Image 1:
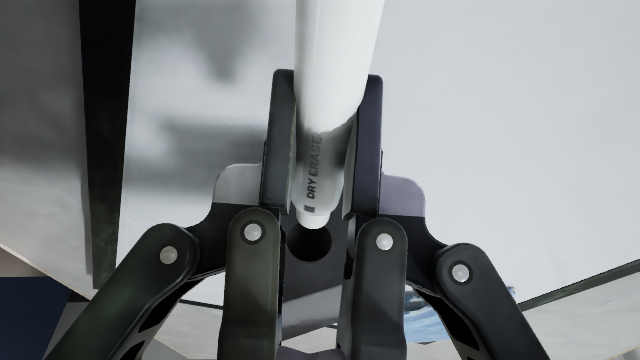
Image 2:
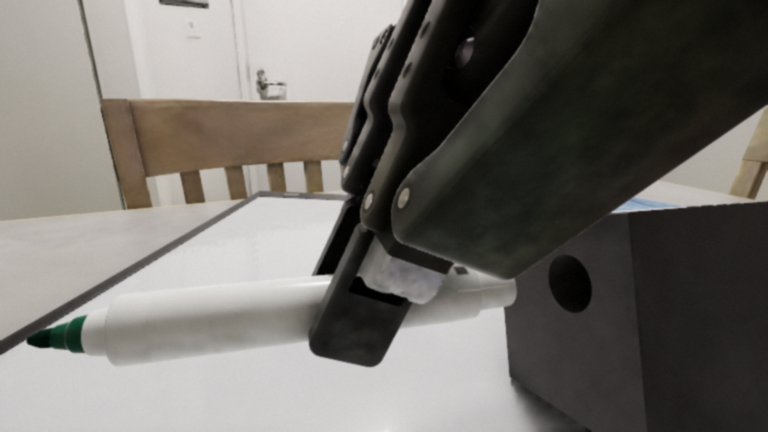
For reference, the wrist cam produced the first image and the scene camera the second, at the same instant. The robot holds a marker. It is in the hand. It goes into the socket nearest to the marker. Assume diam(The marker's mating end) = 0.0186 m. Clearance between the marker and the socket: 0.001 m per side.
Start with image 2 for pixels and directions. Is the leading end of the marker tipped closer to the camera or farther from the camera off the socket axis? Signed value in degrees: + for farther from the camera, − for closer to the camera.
-0.7
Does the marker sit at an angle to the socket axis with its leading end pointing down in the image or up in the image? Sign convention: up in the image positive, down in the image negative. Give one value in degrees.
-0.7
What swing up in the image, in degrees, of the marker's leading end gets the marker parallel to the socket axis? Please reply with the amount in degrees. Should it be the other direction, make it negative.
0.7
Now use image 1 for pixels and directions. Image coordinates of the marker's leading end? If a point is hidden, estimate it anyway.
(312, 215)
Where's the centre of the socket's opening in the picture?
(309, 240)
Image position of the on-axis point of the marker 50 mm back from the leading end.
(323, 127)
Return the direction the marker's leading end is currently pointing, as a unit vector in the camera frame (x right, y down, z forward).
[-0.08, 0.59, 0.80]
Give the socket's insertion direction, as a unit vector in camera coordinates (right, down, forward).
[-0.06, 0.60, 0.80]
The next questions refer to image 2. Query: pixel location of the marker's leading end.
(506, 285)
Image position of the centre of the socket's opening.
(568, 283)
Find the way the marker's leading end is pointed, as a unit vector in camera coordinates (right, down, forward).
[0.97, -0.05, 0.24]
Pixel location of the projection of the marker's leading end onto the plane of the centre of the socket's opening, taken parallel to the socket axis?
(568, 277)
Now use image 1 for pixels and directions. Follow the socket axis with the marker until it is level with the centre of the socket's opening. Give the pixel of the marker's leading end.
(310, 244)
